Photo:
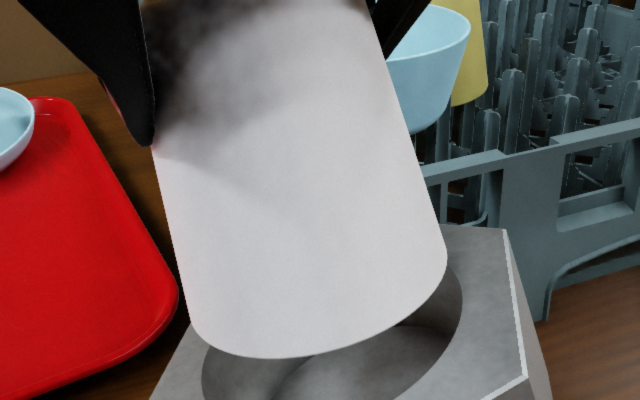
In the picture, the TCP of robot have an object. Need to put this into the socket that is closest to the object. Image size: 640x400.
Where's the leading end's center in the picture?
(316, 274)

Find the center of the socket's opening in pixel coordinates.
(326, 324)

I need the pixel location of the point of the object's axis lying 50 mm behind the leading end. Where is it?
(272, 113)

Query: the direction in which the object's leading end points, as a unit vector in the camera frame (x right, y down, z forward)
[0.23, 0.89, 0.39]

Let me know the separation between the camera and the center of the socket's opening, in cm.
18.3 cm

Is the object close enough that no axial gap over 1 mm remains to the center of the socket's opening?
no

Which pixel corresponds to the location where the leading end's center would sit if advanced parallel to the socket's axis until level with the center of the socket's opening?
(331, 307)

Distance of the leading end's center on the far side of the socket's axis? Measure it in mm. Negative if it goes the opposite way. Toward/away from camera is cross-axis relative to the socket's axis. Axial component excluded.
6.7

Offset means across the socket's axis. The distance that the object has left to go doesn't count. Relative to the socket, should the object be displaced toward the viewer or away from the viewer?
Toward the viewer

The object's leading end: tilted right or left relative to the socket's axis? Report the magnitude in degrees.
left, 8 degrees
